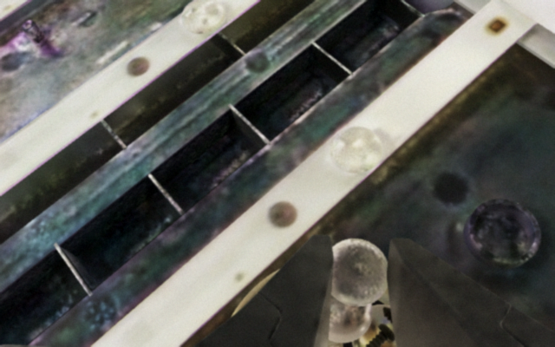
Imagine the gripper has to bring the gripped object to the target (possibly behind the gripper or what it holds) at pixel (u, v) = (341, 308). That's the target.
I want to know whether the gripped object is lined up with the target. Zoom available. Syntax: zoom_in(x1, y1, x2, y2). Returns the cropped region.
zoom_in(240, 147, 440, 347)
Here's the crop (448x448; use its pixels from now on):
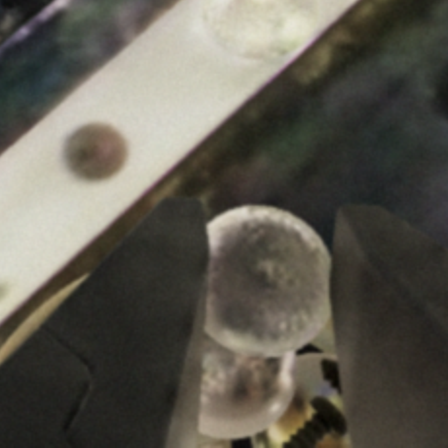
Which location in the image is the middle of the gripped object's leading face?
(258, 281)
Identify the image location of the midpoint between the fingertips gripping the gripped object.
(256, 250)
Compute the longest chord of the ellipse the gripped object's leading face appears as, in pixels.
155 px
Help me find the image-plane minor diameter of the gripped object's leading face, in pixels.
146 px
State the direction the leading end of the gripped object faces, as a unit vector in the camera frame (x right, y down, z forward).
[0.02, 0.36, 0.93]
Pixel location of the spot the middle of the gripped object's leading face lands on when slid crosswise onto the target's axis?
(229, 347)
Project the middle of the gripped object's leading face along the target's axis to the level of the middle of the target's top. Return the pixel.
(254, 298)
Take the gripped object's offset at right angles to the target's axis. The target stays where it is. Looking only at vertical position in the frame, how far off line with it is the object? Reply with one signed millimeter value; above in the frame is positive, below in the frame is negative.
+6.8 mm
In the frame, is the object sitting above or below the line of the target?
Above
